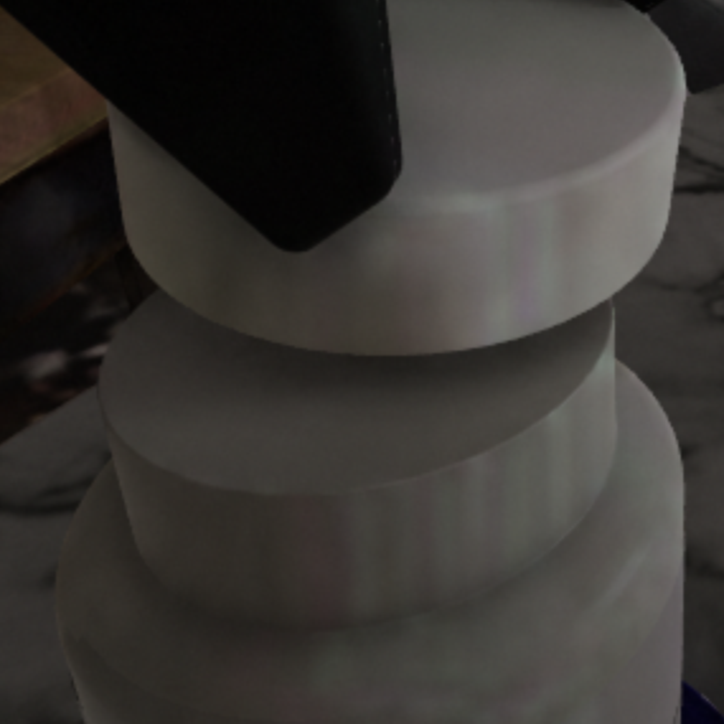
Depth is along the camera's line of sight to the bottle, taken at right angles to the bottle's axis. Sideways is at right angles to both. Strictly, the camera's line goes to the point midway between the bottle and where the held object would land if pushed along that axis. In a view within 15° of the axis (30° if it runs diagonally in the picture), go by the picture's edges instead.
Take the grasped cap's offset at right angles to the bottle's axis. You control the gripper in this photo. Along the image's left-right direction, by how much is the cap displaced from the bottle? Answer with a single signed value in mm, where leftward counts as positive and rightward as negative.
-5.1 mm
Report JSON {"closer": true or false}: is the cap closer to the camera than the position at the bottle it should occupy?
{"closer": false}
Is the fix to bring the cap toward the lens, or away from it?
Toward the lens, 12.6 mm.
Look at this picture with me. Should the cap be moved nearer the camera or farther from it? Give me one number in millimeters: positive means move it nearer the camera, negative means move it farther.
+12.6 mm
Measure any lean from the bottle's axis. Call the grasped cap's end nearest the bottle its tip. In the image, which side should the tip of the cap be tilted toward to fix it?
Right
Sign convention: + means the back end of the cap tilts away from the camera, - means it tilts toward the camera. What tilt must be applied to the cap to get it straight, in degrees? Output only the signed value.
+5.6
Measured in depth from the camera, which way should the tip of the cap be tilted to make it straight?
Toward the camera
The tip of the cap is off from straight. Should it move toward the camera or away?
toward
